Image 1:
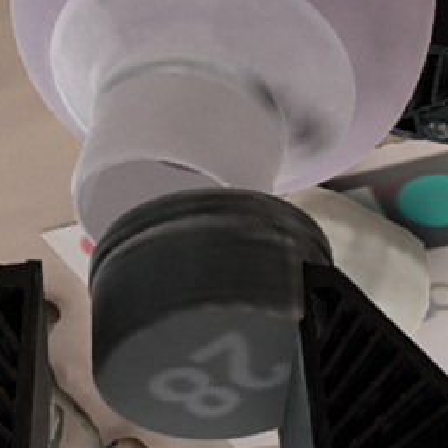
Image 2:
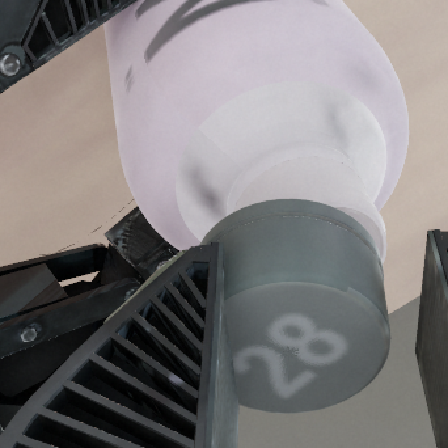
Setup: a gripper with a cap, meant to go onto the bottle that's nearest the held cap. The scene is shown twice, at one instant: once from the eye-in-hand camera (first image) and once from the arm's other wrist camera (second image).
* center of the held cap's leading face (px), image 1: (211, 267)
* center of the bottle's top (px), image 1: (165, 220)
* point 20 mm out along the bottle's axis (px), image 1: (130, 347)
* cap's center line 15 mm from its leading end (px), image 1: (217, 365)
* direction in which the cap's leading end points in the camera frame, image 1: [-0.08, -0.79, 0.61]
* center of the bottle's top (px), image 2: (320, 261)
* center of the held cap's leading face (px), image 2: (287, 271)
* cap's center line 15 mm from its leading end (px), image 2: (289, 341)
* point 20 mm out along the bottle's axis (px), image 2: (358, 347)
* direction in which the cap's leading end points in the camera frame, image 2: [-0.03, -0.57, 0.82]
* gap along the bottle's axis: 3.9 mm
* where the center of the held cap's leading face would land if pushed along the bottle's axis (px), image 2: (281, 256)
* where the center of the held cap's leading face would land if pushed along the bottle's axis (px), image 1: (216, 244)

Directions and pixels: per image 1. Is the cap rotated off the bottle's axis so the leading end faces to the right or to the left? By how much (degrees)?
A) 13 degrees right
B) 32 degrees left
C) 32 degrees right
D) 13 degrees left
D

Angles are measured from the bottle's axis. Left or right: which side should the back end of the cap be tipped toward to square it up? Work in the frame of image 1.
Left

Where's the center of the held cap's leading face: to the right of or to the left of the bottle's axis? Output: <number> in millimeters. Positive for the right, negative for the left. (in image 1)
+7.1

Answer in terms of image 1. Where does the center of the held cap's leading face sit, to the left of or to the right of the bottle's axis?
right

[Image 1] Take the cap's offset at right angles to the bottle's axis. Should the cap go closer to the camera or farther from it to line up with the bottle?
Closer

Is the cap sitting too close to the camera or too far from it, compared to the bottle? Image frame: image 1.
Too far
